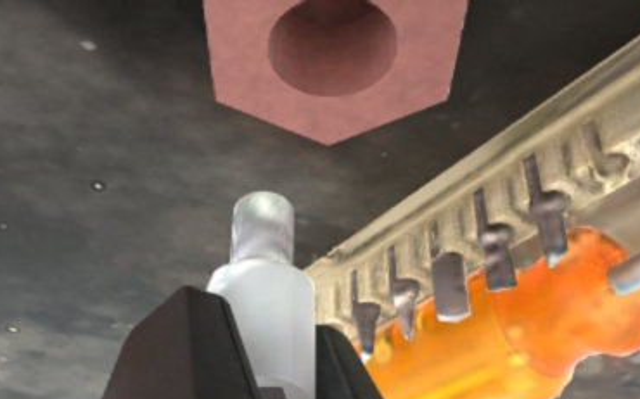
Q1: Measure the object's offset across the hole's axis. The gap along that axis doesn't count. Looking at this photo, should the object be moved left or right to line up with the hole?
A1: It should be moved right.
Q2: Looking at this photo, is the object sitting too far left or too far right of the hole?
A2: It's sitting too far left.
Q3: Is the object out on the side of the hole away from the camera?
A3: Yes
